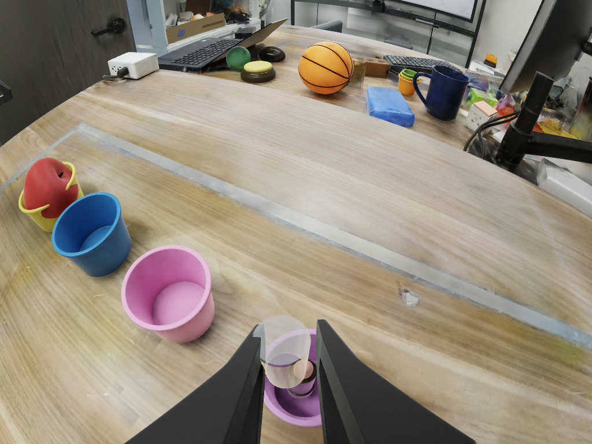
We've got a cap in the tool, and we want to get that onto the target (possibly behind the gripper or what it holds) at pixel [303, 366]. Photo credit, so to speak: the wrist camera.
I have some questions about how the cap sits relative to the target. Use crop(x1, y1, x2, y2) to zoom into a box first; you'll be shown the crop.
crop(240, 320, 340, 420)
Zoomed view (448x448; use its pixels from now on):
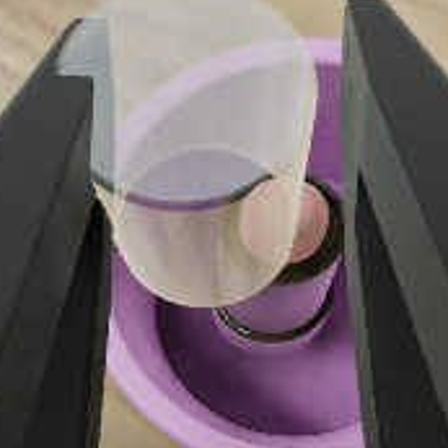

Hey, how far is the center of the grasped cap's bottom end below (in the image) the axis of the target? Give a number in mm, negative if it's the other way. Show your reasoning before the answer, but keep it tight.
Leading end at [206, 227], target at [285, 207]
Gap along the axis ≈ 1.2 mm
Pushed straight on, it lands at [206, 229]
Its miss has a component of 22.2 px toward the bottom of the picture
Scale that way ≈ 8.17 px/mm
Offset = 22.2 / 8.17 = 2.7 mm
Answer: 2.7

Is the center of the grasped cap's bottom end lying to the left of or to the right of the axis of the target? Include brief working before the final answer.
Leading end at [206, 227], target at [285, 207]
Gap along the axis ≈ 1.2 mm
Pushed straight on, it lands at [206, 229]
Its miss has a component of 79.7 px to the left
Scale that way ≈ 8.68 px/mm
Offset = 79.7 / 8.68 = 9.2 mm
Answer: left

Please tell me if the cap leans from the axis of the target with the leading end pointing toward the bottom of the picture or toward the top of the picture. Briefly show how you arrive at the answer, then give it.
Leading end at [206, 227]
50 mm back along its center line: [196, 116]
If it were straight, that would be at [204, 94]
The difference has a component of 22.6 px toward the bottom of the picture
At about 11.58 px/mm, that's 22.6 / 11.58 = 2.0 mm
Its top leans asin(2.0 / 50) = 2° that way, so its leading end points toward the top of the picture
Answer: up
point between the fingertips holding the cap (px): [225, 62]
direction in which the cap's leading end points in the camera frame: [-0.02, 0.63, 0.78]
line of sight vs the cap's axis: 10 deg
